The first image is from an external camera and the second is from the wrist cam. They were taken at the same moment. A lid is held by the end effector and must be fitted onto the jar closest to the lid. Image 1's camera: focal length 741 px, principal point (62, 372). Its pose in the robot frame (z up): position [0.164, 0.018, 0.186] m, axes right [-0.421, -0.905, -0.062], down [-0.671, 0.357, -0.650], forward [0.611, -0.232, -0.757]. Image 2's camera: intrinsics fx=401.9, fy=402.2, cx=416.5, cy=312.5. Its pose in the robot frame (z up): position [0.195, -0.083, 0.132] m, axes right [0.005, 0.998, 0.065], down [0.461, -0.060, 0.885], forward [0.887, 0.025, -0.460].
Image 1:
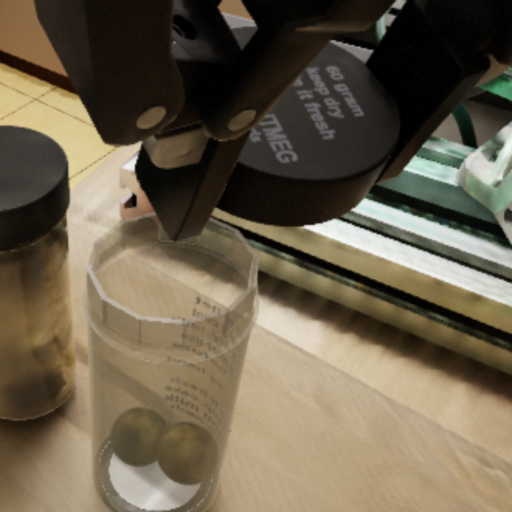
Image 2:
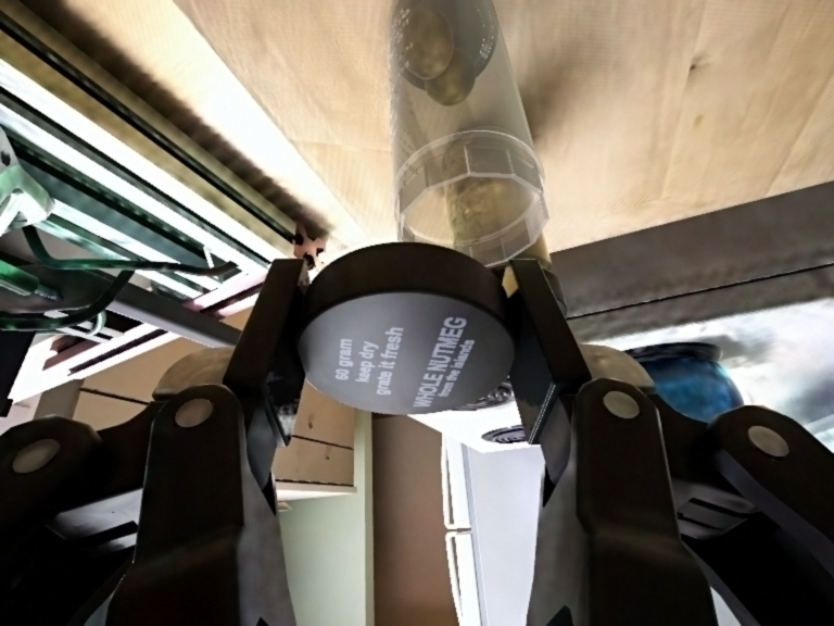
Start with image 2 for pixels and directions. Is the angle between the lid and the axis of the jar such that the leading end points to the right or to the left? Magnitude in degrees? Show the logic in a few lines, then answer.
Leading end at (407, 320)
10 mm back along its center line: (407, 353)
If it were straight, that would be at (409, 358)
The difference has a component of 1.1 px to the left
At about 4.24 px/mm, that's 1.1 / 4.24 = 0.3 mm
Its tail end leans asin(0.3 / 10) = 2° that way, so its leading end points to the right
Final answer: Right, 2°

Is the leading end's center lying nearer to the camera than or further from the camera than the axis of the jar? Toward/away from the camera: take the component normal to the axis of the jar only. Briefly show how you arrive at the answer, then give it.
Image 2: leading end at (407, 320), jar at (472, 229)
Image 1: leading end at (265, 144), jar at (172, 263)
Let g be the gap along the axis, d the offset away from image 2's camera, and s the offset to the right in image 2
s ≈ -20.1 mm
In image 2 it looks 18.8 mm out along the axis: 0.79 g + 0.61 d + 0.06 s = 18.8
In image 1 it looks 19.7 mm across the axis (right is positive): -0.63 d - 0.77 s = 19.7
Solving: g = 30.5 mm, d = -6.7 mm
Final answer: Nearer

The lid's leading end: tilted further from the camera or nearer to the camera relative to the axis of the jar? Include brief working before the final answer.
If it were straight, the lid would be seen about 64° from end-on
It's seen about 51° from end-on
Its tail end leans 64 - 51 = 13° nearer to the camera, so its leading end points further from the camera
Final answer: Further
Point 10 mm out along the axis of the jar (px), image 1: (174, 232)
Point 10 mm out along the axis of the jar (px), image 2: (476, 257)
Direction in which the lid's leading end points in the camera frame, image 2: [-0.01, -0.76, 0.65]
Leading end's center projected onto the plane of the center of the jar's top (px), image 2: (401, 223)
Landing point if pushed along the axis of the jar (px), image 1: (248, 247)

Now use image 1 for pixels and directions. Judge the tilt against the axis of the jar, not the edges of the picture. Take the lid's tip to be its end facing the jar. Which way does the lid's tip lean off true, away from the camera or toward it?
Away

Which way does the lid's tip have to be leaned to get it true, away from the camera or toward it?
Toward
